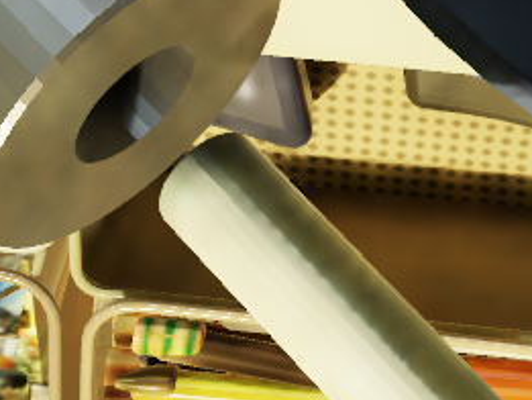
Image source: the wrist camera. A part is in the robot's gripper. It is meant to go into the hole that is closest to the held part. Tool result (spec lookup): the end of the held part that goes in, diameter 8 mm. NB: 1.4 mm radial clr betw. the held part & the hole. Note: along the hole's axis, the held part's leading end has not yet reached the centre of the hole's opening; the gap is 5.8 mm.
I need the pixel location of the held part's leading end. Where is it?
(202, 174)
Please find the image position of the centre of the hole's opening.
(135, 104)
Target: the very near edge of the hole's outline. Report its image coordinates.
(114, 82)
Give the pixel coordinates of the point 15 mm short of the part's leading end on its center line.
(339, 319)
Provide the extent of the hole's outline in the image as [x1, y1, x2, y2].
[74, 45, 194, 162]
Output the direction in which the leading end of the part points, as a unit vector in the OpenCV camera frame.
[-0.63, -0.62, 0.46]
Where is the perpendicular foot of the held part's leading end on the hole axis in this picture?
(191, 161)
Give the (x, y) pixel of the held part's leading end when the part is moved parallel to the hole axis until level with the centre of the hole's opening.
(147, 118)
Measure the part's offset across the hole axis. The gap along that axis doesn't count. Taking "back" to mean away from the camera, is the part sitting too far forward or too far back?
too far back
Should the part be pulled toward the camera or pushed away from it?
pulled
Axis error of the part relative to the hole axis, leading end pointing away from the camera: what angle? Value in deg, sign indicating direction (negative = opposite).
+9.2
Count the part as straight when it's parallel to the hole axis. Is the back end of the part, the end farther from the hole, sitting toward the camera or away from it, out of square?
Toward the camera
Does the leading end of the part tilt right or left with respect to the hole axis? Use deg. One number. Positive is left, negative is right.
-0.7
